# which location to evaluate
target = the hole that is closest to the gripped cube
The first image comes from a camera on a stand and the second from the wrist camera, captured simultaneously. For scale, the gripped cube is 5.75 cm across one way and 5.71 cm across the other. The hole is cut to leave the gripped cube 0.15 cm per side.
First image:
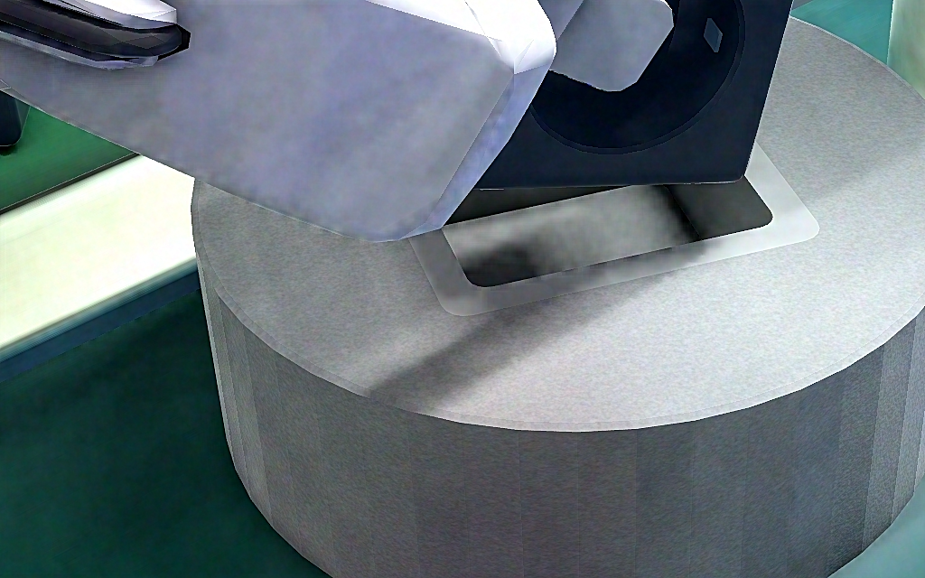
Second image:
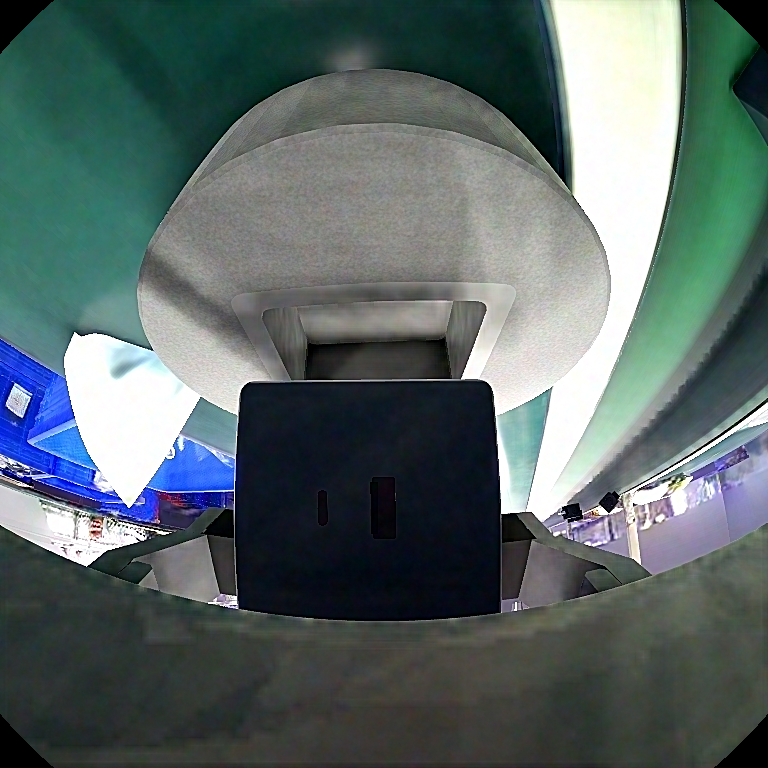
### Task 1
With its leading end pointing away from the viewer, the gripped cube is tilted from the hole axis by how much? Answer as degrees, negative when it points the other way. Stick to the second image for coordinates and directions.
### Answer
-11

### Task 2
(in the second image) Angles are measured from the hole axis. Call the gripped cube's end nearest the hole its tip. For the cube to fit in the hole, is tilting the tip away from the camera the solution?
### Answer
Yes

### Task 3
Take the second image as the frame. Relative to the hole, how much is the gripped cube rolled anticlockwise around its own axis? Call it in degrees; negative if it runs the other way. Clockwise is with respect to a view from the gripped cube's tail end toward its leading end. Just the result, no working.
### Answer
-2

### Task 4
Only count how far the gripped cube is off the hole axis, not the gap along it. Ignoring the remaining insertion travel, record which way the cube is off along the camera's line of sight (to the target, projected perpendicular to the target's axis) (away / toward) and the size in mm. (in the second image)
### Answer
Toward, 4 mm

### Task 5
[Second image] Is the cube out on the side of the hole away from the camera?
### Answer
No

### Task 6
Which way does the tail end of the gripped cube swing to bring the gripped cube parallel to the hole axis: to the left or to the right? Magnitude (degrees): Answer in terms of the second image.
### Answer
1° right

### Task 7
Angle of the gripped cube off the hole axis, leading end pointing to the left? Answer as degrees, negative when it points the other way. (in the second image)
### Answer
-1

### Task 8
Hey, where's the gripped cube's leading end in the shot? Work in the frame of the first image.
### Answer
[555, 112]

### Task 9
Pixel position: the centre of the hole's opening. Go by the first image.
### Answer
[574, 169]

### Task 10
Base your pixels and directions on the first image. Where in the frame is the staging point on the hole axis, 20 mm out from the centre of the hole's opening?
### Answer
[573, 83]

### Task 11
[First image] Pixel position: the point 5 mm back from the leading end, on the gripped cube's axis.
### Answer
[560, 89]

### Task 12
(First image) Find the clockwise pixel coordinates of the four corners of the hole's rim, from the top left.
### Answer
[387, 120], [663, 65], [779, 223], [471, 291]

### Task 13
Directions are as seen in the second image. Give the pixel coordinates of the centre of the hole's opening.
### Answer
[376, 363]

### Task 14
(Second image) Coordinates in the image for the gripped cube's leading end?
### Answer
[367, 404]

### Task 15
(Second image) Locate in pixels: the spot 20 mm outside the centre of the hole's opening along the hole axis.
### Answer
[378, 421]

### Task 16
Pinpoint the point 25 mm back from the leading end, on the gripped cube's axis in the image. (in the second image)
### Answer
[368, 491]

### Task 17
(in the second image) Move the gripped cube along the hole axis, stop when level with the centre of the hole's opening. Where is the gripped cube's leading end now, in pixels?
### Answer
[366, 356]

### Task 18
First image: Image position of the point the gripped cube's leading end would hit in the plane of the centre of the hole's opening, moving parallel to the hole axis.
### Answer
[557, 182]

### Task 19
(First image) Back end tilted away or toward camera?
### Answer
away

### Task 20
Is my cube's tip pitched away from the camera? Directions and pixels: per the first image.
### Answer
No.

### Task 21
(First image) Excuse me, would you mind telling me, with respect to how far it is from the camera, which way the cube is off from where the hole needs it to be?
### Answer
Too near the camera

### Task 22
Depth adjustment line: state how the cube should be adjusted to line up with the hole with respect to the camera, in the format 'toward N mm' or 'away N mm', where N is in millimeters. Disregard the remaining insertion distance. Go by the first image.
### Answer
away 4 mm
